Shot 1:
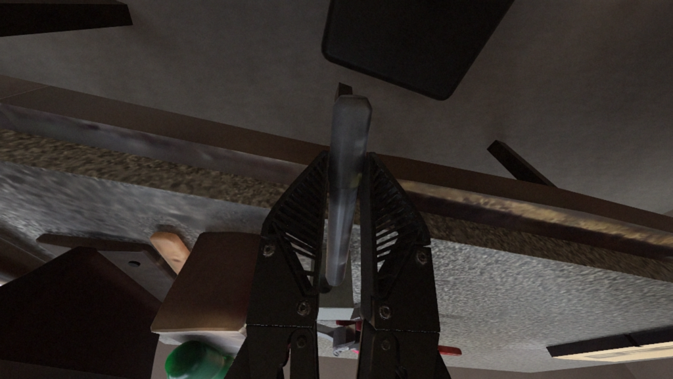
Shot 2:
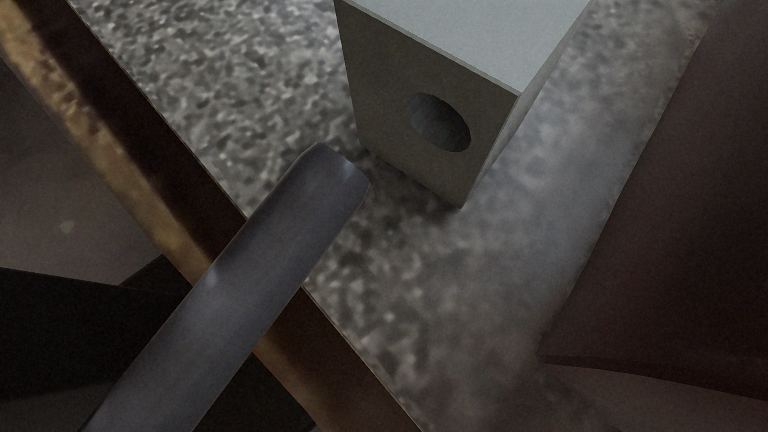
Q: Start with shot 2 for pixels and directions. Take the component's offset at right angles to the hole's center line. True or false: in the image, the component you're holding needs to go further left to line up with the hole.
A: False
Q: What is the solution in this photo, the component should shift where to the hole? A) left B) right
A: B
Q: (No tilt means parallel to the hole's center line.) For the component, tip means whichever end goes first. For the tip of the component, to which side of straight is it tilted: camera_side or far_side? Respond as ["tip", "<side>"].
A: ["tip", "camera_side"]
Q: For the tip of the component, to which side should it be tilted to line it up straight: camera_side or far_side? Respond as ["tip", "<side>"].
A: ["tip", "far_side"]
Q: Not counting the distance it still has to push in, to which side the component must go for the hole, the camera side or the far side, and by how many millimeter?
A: To the far side, 0.9 mm.
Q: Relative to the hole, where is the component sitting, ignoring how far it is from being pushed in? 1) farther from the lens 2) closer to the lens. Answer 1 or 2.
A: 2
